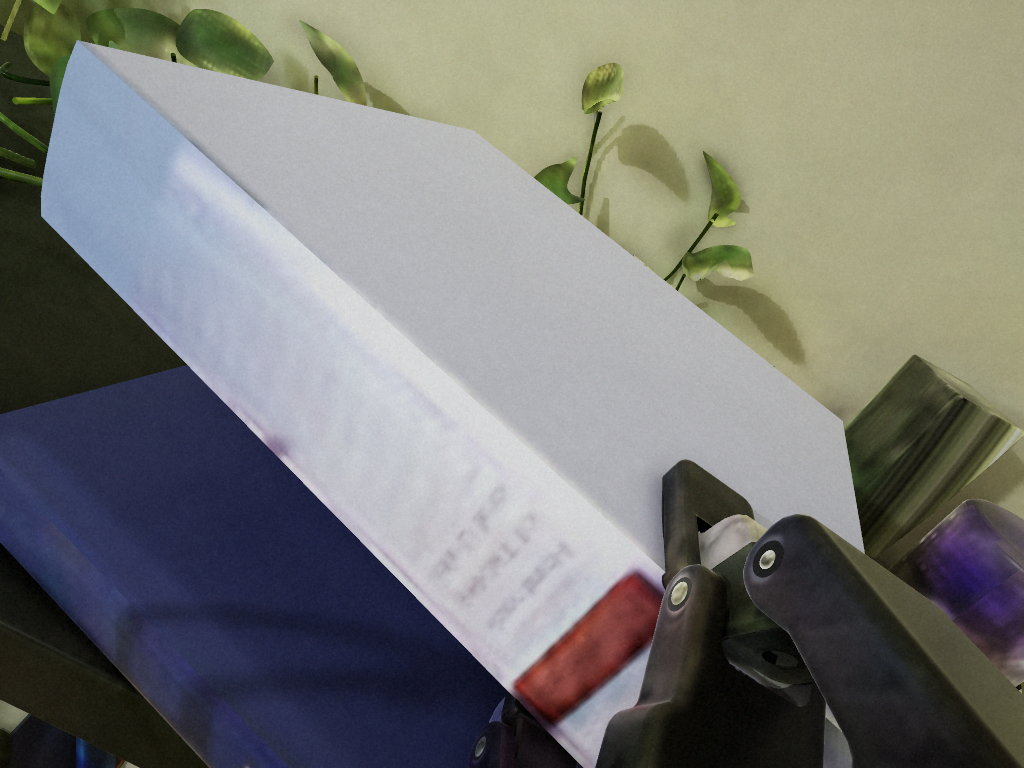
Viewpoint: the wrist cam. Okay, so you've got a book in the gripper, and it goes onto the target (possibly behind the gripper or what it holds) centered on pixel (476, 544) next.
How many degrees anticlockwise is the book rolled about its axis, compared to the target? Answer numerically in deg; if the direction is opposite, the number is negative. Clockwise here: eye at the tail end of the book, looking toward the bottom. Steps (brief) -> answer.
Across its bottom, its midline runs from [298, 213] to [754, 620]
Matched to the target, that would run from [295, 213] to [754, 617]
So it's rolled about 1° clockwise
=> -1

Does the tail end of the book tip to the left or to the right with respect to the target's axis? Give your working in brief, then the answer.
Bottom at [504, 397]
50 mm back along its center line: [578, 293]
If it were straight, that would be at [567, 287]
The difference has a component of 12.1 px to the right
At about 2.9 px/mm, that's 12.1 / 2.9 = 4.2 mm
Its tail end leans asin(4.2 / 50) = 5° that way, so its bottom points to the left
=> Right

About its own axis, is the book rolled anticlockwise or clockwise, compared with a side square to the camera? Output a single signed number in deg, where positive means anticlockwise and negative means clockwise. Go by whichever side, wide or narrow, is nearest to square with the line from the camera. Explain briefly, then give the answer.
Across its bottom, its midline runs from [298, 213] to [754, 620]
Square to the camera, that would run from [253, 218] to [755, 576]
So it's rolled about 13° clockwise
=> -13

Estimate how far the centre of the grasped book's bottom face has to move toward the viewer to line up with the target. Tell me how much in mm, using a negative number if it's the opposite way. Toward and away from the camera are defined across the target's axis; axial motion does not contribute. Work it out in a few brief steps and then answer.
Bottom at [504, 397], target at [476, 544]
Gap along the axis ≈ 46.8 mm
Pushed straight on, it lands at [454, 482]
Its miss has a component of 41.0 px away from the viewer
Scale that way ≈ 1.64 px/mm
Offset = 41.0 / 1.64 = 25.0 mm
=> 25.0
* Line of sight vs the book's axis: 61°
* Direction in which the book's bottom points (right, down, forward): [-0.52, 0.72, 0.46]
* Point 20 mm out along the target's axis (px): [499, 508]
